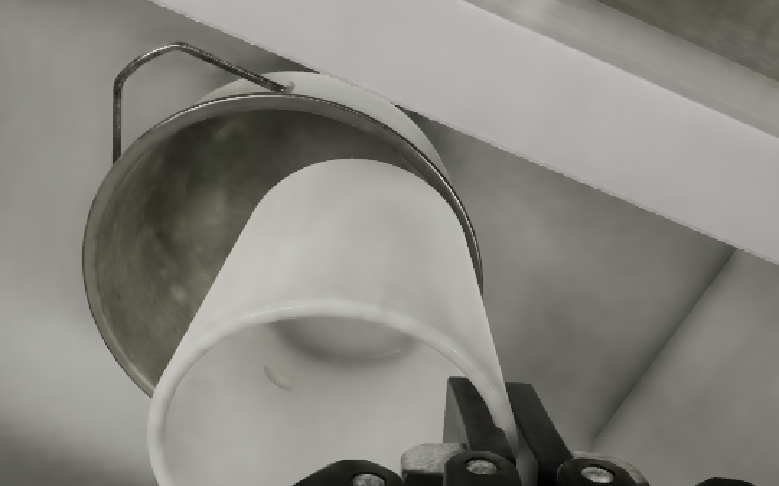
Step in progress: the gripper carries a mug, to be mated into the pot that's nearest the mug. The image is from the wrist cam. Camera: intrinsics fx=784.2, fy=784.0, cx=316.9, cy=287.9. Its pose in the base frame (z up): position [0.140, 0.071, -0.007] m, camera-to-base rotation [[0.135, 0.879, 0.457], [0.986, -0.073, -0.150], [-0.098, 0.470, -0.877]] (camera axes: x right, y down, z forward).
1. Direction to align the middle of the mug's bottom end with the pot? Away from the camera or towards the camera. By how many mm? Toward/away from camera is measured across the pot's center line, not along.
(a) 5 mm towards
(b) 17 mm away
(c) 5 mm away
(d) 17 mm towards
b
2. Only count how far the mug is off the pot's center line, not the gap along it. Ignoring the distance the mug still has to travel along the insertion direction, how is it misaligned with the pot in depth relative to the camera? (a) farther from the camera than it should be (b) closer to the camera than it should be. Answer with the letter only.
b
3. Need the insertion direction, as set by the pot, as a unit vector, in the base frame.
[0.00, 0.00, -1.00]
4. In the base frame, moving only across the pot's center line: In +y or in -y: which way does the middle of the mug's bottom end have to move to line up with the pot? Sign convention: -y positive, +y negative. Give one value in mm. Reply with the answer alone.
+24
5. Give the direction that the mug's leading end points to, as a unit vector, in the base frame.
[-0.01, 0.00, -1.00]
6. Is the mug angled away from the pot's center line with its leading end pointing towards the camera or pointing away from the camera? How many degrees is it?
Towards, 1°
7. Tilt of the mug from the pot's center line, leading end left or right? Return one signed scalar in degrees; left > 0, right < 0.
0
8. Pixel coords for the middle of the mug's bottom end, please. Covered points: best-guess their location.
x=353, y=265
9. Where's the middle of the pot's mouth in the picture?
x=278, y=294
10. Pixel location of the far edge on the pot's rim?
x=250, y=438
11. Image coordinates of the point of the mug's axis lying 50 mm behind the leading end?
x=340, y=365
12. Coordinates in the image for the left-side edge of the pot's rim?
x=93, y=254
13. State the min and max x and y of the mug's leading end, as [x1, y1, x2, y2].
[242, 157, 468, 360]
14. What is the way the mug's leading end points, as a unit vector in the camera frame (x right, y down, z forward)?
[0.10, -0.48, 0.87]
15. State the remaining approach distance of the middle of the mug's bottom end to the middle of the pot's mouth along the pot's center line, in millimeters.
4 mm
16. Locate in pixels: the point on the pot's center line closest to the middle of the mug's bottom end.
x=276, y=301
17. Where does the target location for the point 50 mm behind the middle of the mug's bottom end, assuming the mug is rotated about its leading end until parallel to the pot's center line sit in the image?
x=340, y=363
